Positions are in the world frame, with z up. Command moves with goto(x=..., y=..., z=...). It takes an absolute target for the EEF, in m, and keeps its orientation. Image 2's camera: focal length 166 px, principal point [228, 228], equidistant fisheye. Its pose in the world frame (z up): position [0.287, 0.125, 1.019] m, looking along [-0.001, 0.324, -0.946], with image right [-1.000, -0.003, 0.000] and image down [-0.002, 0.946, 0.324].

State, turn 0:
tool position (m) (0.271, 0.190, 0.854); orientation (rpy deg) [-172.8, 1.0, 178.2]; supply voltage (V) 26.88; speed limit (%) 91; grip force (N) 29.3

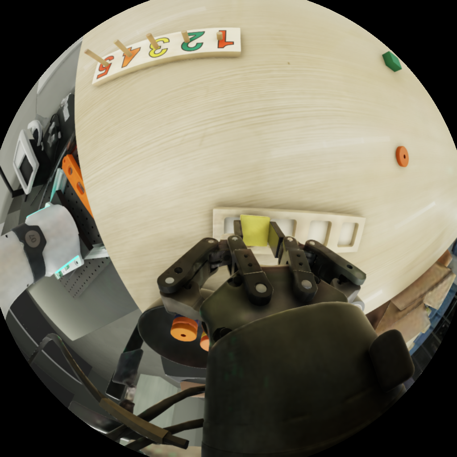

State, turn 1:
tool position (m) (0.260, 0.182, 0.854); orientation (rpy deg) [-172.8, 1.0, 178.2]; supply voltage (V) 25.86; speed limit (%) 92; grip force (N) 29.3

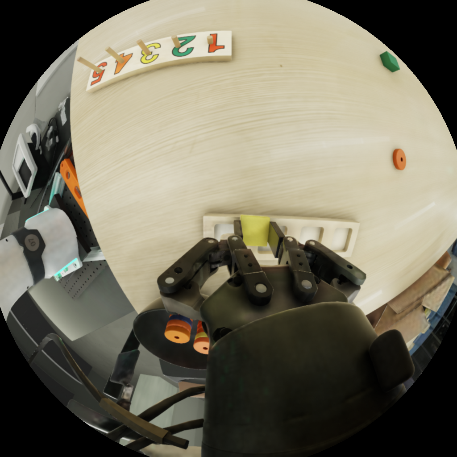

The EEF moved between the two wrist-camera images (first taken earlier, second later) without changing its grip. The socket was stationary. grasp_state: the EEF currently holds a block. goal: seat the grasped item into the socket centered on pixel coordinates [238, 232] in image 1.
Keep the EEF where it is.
goto(x=0.260, y=0.182, z=0.854)
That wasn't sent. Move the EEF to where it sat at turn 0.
goto(x=0.271, y=0.190, z=0.854)
